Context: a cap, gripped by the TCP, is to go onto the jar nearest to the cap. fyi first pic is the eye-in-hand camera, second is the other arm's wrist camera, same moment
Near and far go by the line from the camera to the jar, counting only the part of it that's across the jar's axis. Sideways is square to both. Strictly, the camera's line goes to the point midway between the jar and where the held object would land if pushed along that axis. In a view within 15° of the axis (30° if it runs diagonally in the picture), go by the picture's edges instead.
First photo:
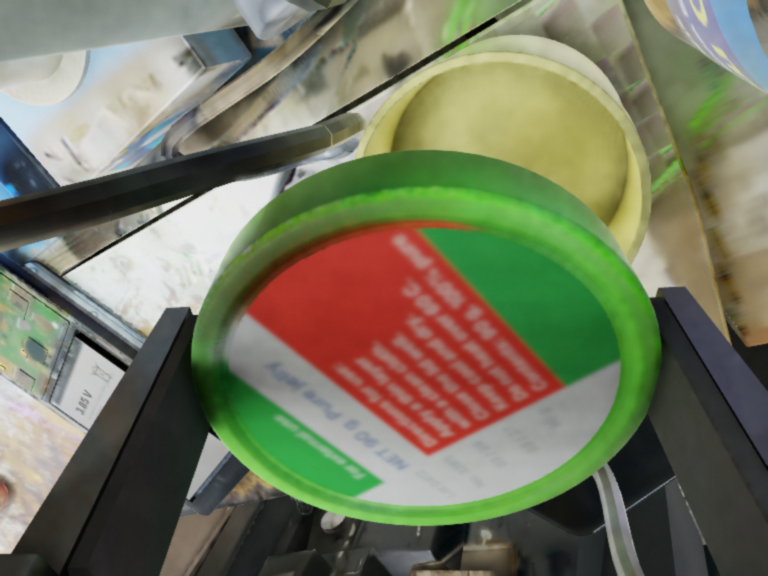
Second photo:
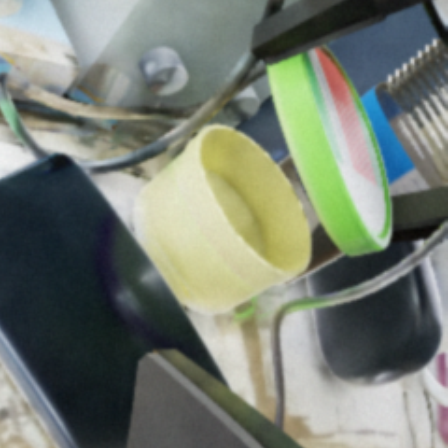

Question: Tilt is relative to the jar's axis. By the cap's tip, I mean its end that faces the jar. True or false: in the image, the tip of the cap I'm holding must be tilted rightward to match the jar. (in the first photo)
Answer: True

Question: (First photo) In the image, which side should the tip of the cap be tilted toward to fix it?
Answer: Right

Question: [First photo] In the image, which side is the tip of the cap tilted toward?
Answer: Left

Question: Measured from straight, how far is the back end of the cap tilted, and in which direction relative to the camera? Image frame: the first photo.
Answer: 2°, away from the camera

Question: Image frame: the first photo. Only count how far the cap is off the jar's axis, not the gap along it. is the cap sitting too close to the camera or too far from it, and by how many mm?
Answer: too far from the camera, 12 mm

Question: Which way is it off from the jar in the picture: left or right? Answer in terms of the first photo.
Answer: Left

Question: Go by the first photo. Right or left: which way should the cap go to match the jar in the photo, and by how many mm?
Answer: Right, 3 mm
